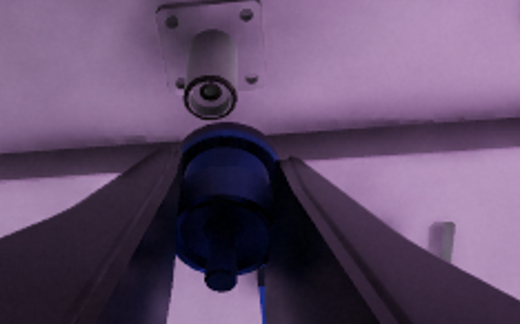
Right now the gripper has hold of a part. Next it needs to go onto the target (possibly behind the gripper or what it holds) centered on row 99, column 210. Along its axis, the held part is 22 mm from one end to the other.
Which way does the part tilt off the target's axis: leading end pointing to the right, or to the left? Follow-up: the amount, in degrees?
Right, 1 degree
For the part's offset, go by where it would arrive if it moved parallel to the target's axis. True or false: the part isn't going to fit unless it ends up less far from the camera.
False
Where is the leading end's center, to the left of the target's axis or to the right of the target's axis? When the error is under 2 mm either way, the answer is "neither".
Right
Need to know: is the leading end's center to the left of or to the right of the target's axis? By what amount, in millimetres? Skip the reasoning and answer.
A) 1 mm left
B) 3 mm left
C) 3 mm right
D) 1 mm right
C
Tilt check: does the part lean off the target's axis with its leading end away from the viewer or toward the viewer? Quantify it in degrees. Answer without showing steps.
Away, 2 degrees
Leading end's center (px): (227, 163)
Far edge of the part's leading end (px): (225, 204)
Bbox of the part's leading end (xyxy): [173, 119, 281, 204]
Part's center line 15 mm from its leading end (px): (223, 239)
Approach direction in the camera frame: [0.08, -0.61, 0.78]
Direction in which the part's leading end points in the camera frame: [0.10, -0.59, 0.80]
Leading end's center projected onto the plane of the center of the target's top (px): (228, 91)
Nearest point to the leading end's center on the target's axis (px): (206, 172)
